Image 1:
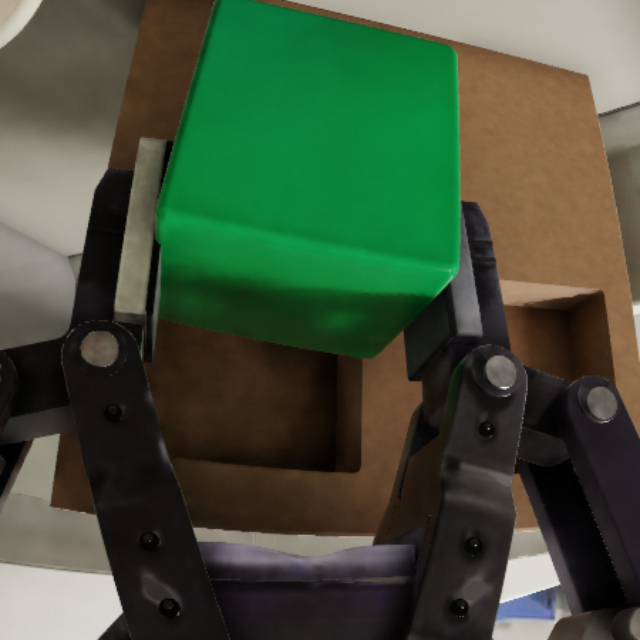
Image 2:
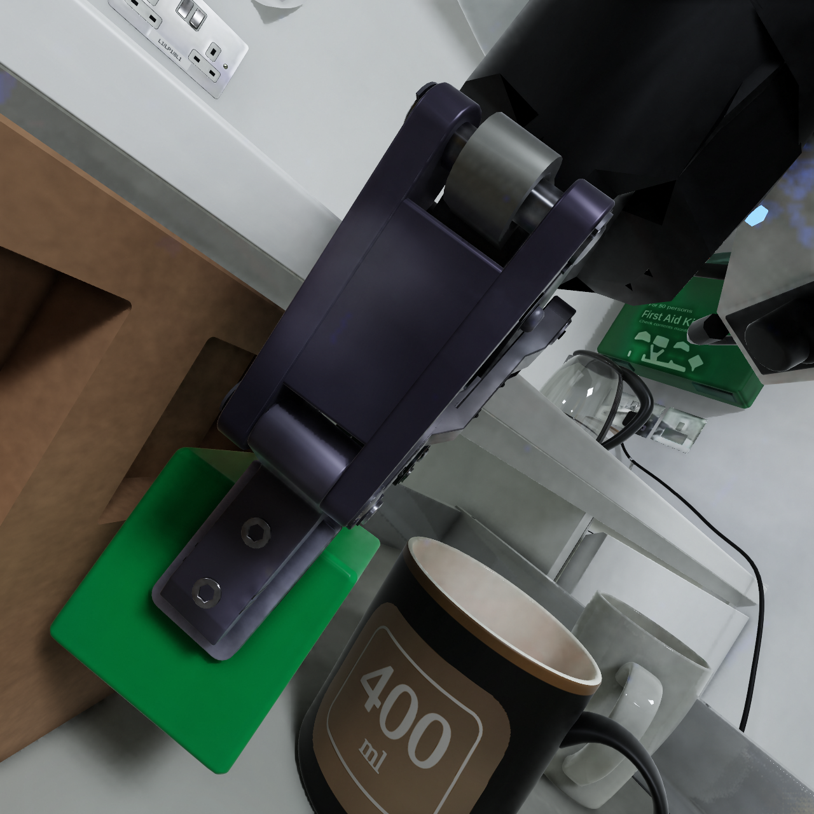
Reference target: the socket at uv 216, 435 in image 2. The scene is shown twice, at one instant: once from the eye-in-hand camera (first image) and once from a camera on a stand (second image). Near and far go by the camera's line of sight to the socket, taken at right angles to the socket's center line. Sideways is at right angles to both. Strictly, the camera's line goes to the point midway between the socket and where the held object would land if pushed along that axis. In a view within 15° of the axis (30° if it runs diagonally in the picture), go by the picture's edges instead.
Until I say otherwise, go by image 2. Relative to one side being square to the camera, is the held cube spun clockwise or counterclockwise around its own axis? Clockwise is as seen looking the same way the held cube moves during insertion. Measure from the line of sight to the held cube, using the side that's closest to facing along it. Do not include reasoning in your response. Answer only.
counterclockwise
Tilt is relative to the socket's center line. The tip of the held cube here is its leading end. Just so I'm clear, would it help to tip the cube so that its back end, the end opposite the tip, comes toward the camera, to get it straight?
Yes
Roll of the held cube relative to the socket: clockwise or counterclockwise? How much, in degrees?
clockwise, 5.2°
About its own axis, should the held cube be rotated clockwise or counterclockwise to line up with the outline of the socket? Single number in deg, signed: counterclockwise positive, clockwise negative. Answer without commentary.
5.2
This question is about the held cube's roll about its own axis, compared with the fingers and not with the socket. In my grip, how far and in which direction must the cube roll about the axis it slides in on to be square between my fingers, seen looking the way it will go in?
6.8° counterclockwise
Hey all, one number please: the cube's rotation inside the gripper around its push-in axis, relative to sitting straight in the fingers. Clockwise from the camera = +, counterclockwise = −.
6.8°
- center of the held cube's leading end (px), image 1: (280, 242)
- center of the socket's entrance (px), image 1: (254, 352)
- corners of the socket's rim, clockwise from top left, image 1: (155, 228), (363, 262), (360, 473), (125, 450)
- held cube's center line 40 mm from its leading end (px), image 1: (315, 148)
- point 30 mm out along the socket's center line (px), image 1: (290, 313)
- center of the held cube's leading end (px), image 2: (171, 523)
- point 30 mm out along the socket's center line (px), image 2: (300, 495)
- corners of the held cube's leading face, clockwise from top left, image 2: (178, 443), (258, 450), (166, 580), (39, 634)
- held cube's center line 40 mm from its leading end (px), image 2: (288, 613)
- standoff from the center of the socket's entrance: 0.004 m
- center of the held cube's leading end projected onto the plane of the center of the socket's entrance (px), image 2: (159, 515)
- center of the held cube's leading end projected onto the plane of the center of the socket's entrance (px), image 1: (276, 248)
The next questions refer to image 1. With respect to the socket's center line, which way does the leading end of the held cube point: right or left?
right
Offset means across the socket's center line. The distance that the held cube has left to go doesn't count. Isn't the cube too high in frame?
Yes
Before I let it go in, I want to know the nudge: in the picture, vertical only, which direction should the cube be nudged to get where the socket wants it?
Down
